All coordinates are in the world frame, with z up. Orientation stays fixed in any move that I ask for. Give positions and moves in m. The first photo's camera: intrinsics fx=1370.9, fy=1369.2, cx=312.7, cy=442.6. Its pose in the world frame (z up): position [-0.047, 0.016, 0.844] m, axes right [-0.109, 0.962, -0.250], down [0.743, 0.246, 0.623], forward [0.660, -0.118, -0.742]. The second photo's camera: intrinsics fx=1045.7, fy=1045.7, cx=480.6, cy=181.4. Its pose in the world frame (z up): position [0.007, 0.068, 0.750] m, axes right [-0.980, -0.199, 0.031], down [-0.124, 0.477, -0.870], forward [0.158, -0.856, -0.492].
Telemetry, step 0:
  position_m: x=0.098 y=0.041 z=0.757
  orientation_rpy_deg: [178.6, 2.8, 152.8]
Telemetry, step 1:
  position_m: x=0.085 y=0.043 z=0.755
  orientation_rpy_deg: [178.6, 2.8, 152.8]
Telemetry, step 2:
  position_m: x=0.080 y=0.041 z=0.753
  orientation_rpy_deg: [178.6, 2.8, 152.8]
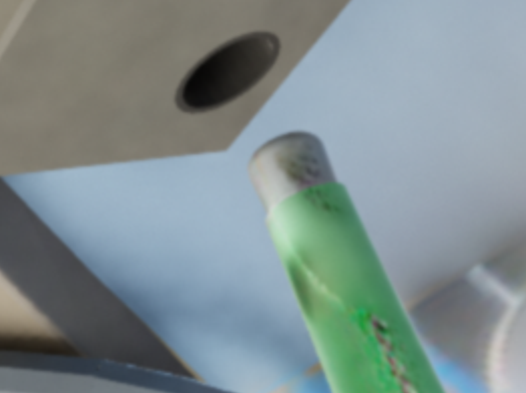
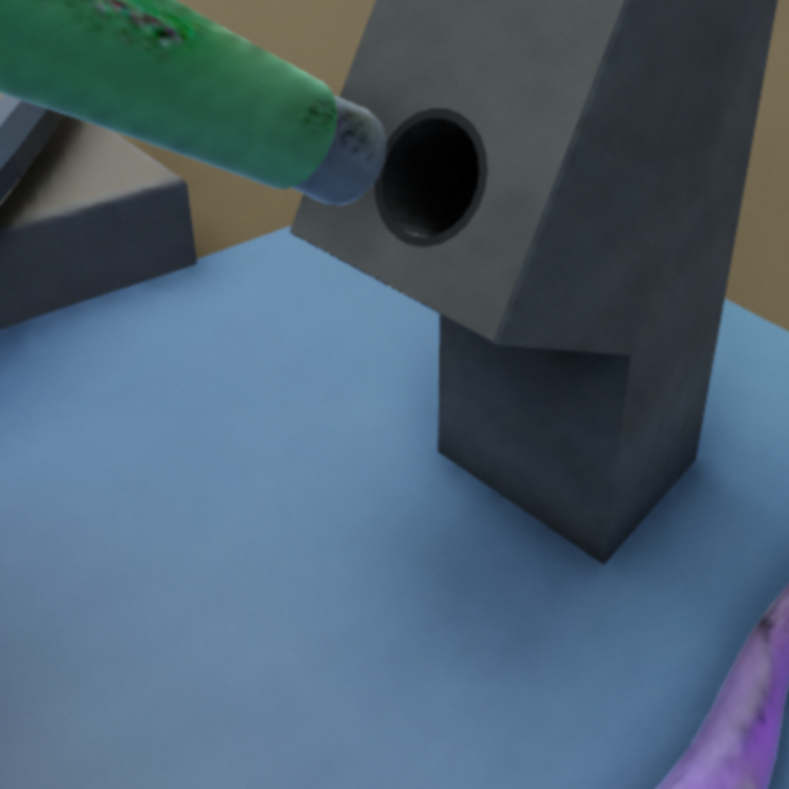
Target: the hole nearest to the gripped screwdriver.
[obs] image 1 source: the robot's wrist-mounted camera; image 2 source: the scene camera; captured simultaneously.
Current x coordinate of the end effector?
0.080 m
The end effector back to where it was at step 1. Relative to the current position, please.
x=0.005 y=0.002 z=0.002
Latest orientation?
[178.6, 2.8, 152.8]
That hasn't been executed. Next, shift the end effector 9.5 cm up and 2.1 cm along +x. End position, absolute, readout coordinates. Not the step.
x=0.101 y=0.041 z=0.848
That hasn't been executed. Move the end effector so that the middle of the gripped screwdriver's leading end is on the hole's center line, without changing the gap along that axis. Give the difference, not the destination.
x=0.000 y=0.000 z=0.000
